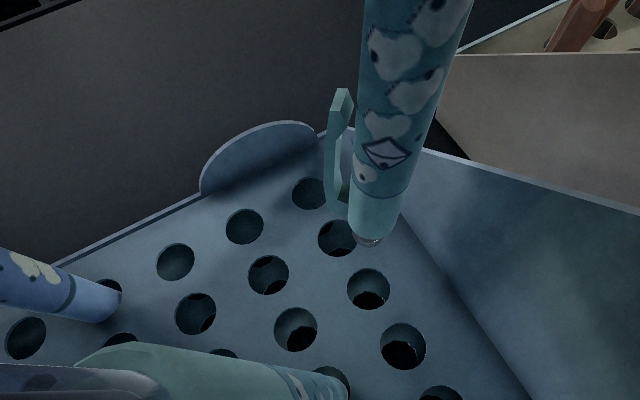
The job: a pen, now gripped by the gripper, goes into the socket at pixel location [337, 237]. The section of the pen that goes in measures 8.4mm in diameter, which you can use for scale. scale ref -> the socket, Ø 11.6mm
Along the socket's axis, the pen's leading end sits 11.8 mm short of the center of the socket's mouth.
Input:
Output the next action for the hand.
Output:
Tilt the pen's back end 3° left and 6° away from the camera, pivoting on its leading end. Move the pen 8.3 mm left and 4.4 mm away from the camera. Then slide it straight in.
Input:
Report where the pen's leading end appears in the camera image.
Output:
(368, 233)
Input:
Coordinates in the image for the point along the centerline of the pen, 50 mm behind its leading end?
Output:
(389, 134)
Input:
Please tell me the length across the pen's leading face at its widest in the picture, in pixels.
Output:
33 px
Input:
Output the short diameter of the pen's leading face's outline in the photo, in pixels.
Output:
30 px
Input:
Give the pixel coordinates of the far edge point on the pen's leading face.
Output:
(367, 218)
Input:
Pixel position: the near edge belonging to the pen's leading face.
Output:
(368, 249)
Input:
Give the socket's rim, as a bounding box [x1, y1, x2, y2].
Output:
[317, 219, 358, 257]
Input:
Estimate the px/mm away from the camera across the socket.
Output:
3.2
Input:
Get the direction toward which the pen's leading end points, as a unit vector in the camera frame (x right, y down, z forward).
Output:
[0.03, 0.38, 0.92]
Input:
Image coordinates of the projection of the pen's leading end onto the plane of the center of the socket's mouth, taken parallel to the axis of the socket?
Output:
(367, 251)
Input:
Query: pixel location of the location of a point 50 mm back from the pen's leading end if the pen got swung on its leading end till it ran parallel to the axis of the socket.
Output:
(372, 107)
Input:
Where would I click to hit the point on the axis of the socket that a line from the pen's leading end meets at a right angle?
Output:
(335, 219)
